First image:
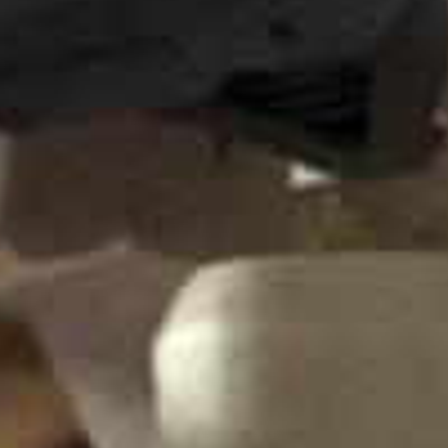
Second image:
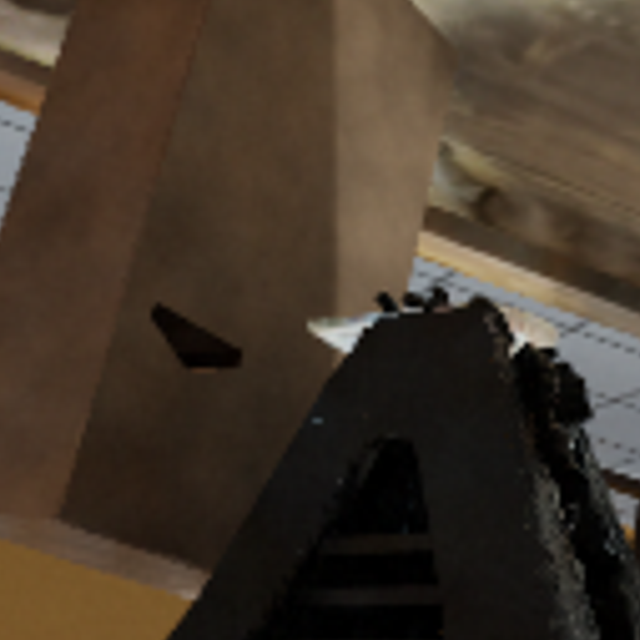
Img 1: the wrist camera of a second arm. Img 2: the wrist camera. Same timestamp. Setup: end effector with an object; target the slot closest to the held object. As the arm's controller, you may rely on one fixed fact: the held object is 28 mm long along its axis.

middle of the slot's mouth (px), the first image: x=220, y=135
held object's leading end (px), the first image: x=292, y=165
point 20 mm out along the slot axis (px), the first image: x=322, y=105
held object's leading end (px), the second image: x=330, y=339
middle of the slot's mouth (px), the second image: x=195, y=348
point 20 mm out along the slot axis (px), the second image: x=333, y=341
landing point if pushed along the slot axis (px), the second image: x=248, y=343
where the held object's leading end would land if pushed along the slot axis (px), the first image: x=229, y=182
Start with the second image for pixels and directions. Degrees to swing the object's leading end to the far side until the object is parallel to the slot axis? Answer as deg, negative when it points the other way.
0
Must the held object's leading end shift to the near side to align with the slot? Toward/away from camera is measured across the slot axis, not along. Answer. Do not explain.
yes
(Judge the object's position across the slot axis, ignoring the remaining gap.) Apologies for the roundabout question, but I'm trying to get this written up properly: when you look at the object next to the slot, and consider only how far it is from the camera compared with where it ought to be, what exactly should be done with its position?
Move it closer to the camera
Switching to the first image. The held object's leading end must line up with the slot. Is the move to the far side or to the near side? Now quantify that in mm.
far side, 1.8 mm
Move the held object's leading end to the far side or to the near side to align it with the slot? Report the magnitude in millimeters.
far side, 1.8 mm
